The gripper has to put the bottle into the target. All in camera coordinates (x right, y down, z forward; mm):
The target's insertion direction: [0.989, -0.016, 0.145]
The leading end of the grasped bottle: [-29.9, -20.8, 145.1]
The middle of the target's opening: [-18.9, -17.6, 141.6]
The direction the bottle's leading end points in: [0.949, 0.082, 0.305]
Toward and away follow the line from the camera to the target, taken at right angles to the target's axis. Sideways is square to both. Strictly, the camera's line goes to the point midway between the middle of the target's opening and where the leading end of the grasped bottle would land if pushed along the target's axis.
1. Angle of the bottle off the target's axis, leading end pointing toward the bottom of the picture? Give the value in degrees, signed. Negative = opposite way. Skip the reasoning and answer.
7
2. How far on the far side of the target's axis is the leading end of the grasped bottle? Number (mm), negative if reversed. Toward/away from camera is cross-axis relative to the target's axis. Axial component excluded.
5.4
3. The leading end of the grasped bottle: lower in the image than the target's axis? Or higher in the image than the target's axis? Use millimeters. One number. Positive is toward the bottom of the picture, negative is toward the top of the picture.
-2.6
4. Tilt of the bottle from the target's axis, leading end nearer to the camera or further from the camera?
further
